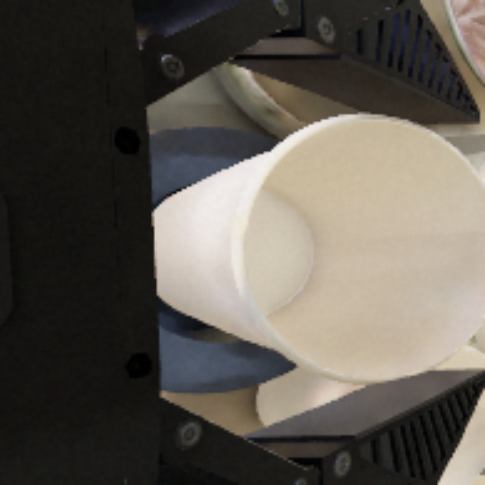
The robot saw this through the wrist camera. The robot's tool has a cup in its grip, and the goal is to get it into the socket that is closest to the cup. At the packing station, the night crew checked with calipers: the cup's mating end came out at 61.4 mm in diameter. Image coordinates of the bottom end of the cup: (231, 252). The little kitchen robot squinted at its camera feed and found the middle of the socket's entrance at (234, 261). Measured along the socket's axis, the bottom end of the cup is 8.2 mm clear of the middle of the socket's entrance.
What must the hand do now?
Swing the cup's back end 4° toward the bottom of the picture, pivoting on its leading end. Shift the cup 3.5 mm toward the bottom of the picture and 5.0 mm further from the camera. Then guide it straight in.
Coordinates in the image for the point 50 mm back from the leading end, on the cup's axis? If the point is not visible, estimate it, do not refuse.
(305, 251)
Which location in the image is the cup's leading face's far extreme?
(307, 262)
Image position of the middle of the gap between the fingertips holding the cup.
(456, 247)
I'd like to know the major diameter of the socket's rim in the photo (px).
200 px
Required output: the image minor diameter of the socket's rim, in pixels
162 px
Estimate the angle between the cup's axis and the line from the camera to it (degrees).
22°
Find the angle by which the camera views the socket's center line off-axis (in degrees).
23°
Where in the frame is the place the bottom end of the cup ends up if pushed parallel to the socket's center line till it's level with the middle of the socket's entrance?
(221, 250)
